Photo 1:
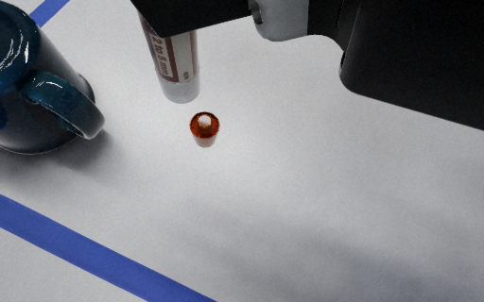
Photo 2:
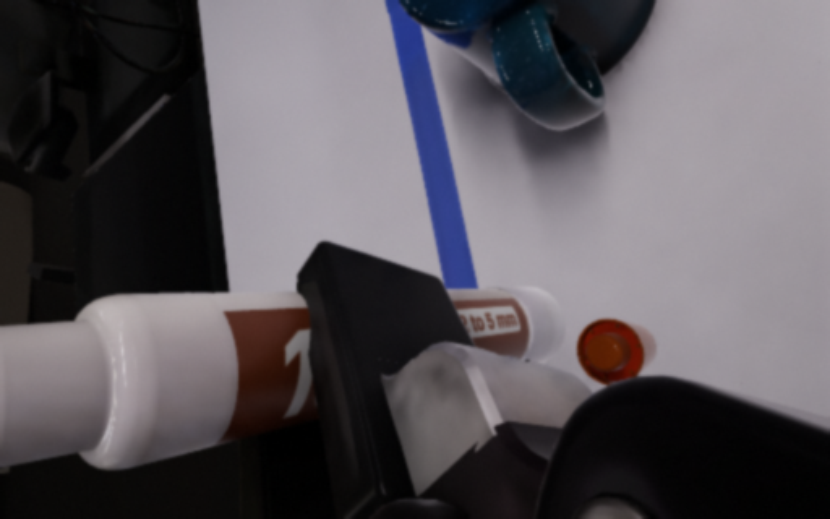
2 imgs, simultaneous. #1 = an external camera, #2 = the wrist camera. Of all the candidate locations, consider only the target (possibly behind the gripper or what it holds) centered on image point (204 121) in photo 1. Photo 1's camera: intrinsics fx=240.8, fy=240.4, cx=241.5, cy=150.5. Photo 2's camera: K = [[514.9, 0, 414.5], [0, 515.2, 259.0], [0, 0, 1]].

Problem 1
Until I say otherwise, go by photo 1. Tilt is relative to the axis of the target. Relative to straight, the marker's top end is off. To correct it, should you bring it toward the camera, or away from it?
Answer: away
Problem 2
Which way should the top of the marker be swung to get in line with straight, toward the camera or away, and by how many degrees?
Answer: Away from the camera, 2°
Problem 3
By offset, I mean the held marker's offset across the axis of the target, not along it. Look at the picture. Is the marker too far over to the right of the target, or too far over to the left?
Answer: left
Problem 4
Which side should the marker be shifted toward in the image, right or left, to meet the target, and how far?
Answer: Right, 10 mm
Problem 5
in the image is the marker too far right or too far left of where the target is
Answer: too far left
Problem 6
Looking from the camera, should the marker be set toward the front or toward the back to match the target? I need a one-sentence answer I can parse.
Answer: It should be set toward the front.
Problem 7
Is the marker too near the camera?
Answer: No
